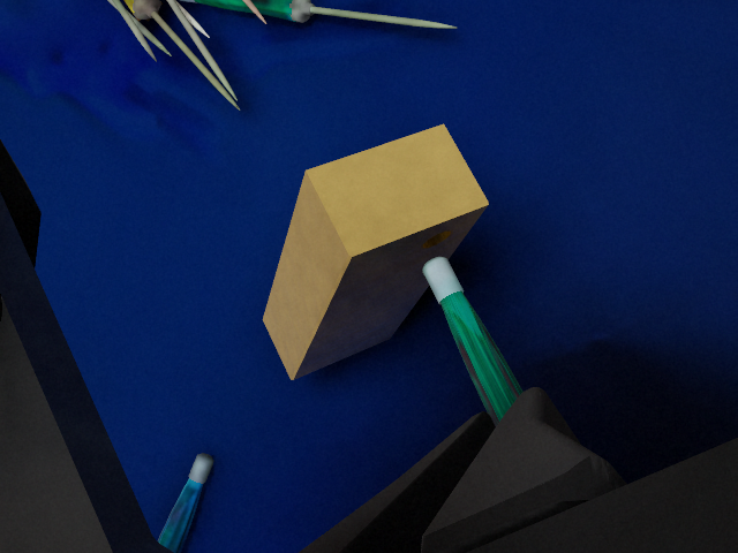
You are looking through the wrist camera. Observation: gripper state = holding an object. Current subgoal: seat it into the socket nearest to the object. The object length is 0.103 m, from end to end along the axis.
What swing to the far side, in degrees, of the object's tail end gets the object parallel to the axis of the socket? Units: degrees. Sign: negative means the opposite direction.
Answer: 2

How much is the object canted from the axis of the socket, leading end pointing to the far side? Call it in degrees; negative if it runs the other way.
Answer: 2

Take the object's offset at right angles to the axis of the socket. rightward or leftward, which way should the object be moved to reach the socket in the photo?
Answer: rightward

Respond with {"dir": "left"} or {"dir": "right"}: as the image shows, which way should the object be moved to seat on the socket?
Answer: {"dir": "right"}

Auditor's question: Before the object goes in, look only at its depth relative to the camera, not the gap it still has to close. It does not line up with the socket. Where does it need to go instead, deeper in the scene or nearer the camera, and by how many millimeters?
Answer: Deeper in the scene, 9.6 mm
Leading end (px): [432, 260]
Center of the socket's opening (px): [436, 239]
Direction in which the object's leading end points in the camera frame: [-0.42, -0.86, 0.29]
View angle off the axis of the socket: 75°

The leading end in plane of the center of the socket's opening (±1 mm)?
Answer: No
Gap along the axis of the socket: 5.9 mm
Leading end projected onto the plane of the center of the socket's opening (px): [418, 235]
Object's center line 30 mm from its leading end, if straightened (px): [506, 398]
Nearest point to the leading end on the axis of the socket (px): [449, 264]
